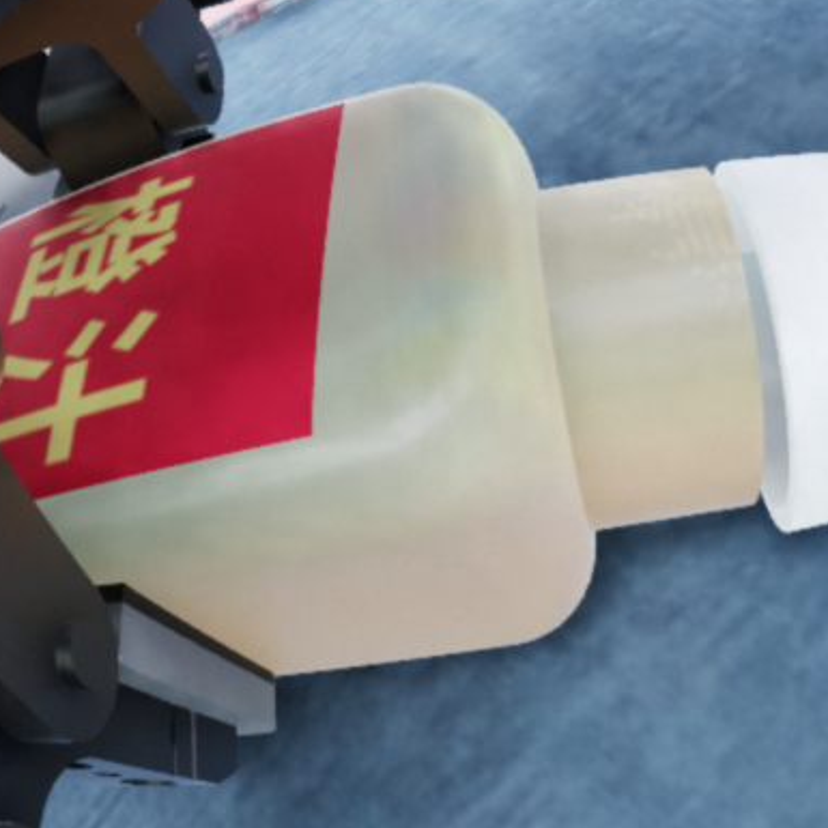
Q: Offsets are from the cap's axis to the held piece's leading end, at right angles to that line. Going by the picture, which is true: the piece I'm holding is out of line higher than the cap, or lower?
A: higher
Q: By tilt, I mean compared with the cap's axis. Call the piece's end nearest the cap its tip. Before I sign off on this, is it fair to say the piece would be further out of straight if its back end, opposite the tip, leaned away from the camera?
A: No
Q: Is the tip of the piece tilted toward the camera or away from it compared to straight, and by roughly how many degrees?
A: Away from the camera, 2°
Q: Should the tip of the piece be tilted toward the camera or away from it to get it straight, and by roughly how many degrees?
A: Toward the camera, 2°
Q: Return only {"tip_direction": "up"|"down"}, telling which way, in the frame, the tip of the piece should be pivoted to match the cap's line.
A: {"tip_direction": "up"}
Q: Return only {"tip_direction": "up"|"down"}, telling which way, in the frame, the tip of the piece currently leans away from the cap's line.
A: {"tip_direction": "down"}
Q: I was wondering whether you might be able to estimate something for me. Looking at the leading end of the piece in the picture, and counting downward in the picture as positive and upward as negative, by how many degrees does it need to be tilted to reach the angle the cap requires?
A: -2°
